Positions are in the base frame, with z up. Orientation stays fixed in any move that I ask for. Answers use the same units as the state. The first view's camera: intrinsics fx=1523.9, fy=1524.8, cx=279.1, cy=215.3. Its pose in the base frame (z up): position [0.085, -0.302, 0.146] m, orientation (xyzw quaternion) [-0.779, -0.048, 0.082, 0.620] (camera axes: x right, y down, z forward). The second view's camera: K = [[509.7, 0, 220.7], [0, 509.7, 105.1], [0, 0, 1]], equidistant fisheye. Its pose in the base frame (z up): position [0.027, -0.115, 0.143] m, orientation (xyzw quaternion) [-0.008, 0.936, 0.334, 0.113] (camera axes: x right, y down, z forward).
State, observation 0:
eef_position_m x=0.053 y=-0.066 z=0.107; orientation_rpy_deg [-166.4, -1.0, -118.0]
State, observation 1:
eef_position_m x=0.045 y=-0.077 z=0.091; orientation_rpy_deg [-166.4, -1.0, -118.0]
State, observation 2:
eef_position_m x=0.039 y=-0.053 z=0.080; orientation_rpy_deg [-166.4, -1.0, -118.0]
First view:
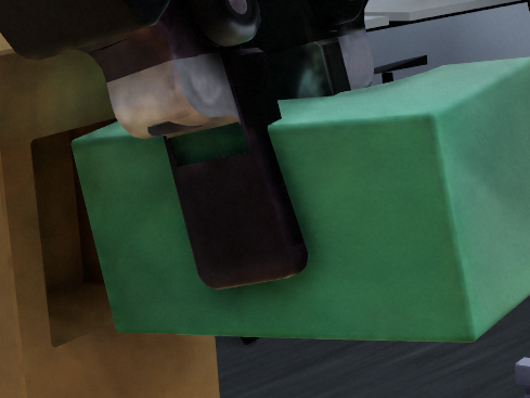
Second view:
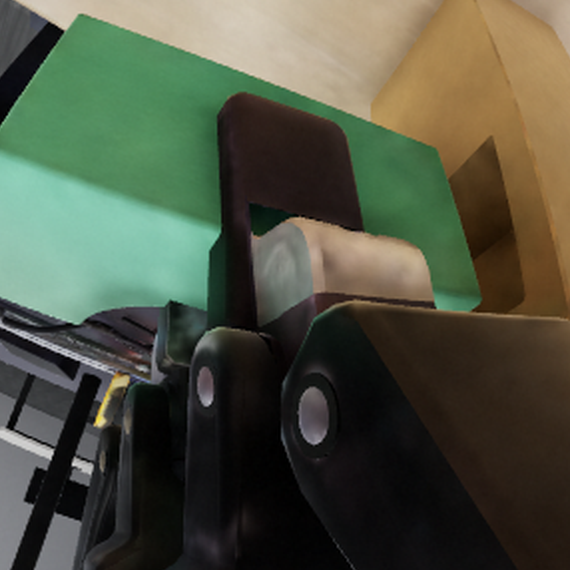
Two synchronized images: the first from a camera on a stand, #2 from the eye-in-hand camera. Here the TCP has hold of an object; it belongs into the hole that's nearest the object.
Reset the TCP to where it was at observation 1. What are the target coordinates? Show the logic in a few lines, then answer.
Now at x=0.039 y=-0.053 z=0.080
Move by x=0.006 y=-0.024 z=0.011
x: 0.039 + 0.006 = 0.045
y: -0.053 - 0.024 = -0.077
z: 0.080 + 0.011 = 0.091
Answer: x=0.045 y=-0.077 z=0.091

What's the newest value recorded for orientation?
[-166.4, -1.0, -118.0]

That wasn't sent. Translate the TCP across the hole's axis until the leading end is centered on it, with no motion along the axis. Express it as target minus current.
x=-0.002 y=-0.005 z=-0.002
